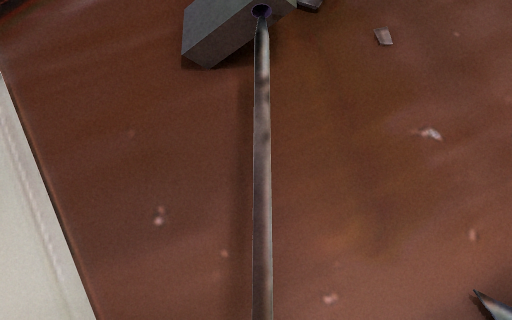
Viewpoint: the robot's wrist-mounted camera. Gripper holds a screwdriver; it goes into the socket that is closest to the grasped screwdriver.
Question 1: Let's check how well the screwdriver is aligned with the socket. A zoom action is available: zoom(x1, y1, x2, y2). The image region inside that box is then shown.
zoom(230, 0, 330, 100)
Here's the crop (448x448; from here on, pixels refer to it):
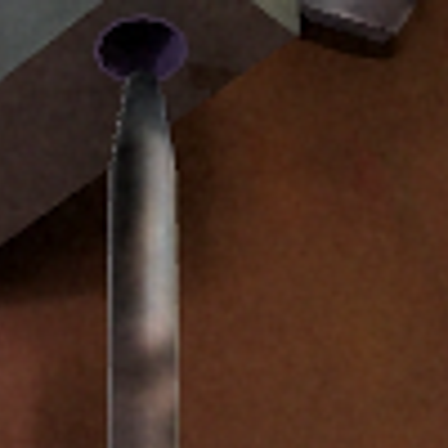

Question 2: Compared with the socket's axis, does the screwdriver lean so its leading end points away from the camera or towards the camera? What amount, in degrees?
away, 5°

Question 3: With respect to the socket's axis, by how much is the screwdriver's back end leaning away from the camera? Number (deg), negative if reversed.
-5

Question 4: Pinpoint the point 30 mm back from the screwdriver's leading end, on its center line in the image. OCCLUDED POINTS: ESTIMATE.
(150, 315)

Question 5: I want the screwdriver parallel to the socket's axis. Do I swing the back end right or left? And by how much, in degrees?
0°

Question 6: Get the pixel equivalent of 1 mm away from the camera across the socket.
7.7

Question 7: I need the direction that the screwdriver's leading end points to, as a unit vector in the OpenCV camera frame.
[-0.02, -0.84, 0.55]

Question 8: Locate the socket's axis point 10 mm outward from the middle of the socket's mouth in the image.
(143, 129)

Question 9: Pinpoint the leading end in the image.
(142, 82)

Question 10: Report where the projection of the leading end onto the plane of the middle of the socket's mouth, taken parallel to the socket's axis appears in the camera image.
(141, 53)

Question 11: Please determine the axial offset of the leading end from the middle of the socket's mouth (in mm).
3.7 mm

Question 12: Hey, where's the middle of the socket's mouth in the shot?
(140, 50)

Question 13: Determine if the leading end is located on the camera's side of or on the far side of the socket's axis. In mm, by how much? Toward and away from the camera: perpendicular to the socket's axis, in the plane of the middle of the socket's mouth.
far side, 0.4 mm
